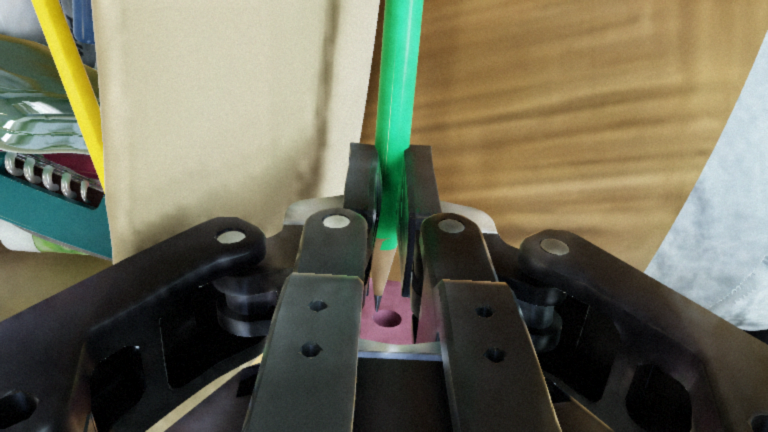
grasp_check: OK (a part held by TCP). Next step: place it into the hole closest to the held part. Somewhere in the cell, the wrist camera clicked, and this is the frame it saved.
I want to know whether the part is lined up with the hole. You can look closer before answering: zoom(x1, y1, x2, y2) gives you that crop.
zoom(330, 230, 460, 360)
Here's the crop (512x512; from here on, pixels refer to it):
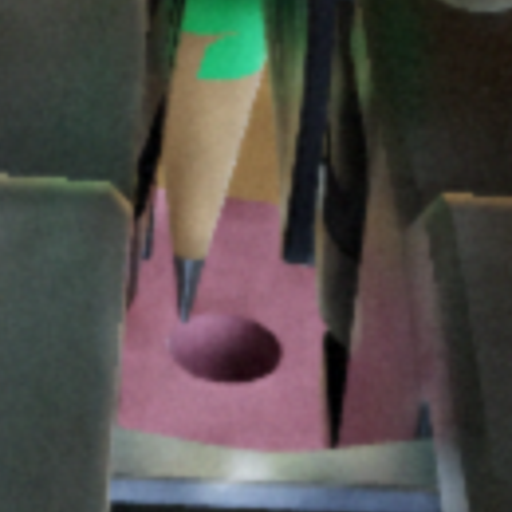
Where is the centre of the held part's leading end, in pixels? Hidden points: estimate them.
[183, 322]
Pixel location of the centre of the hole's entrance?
[224, 348]
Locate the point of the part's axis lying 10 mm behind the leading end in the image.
[193, 201]
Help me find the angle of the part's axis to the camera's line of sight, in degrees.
58
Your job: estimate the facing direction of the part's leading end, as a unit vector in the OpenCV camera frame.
[-0.08, 0.92, 0.40]
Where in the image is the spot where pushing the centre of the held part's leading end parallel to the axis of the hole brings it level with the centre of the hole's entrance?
[181, 344]
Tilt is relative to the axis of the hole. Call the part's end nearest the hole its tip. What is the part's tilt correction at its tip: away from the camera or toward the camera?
The tip needs 4° away from the camera.
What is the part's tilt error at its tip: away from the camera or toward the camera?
The tip is off by 4° toward the camera.
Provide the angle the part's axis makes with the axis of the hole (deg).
4
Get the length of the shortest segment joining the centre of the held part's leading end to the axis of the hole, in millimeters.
3.1
